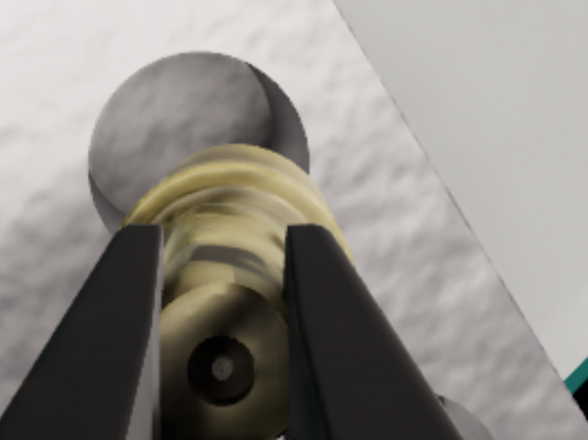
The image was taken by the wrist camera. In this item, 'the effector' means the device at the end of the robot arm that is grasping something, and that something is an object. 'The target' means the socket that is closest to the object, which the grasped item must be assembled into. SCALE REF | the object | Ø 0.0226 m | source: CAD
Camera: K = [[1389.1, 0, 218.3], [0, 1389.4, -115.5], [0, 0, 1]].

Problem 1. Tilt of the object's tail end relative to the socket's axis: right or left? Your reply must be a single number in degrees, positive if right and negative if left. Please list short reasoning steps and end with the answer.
Leading end at (238, 242)
30 mm back along its center line: (224, 329)
If it were straight, that would be at (292, 328)
The difference has a component of 66.8 px left
At about 12.43 px/mm, that's 66.8 / 12.43 = 5.4 mm
Its tail end leans asin(5.4 / 30) = 10° that way, so its leading end points right
Final answer: -10
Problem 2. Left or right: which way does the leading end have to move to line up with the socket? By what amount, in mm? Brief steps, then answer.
Leading end at (238, 242), socket at (199, 164)
Gap along the axis ≈ 10.8 mm
Pushed straight in, it lands at (224, 220)
Its miss has a component of 24.3 px right
Scale that way ≈ 9.14 px/mm
Offset = 24.3 / 9.14 = 2.7 mm
Final answer: 2.7 mm left
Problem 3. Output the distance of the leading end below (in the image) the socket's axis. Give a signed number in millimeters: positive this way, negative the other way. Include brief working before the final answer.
Leading end at (238, 242), socket at (199, 164)
Gap along the axis ≈ 10.8 mm
Pushed straight in, it lands at (224, 220)
Its miss has a component of 56.4 px down in the image
Scale that way ≈ 9.26 px/mm
Offset = 56.4 / 9.26 = 6.1 mm
Final answer: 6.1
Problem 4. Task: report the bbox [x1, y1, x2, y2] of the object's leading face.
[140, 143, 336, 343]
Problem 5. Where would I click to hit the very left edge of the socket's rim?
(86, 166)
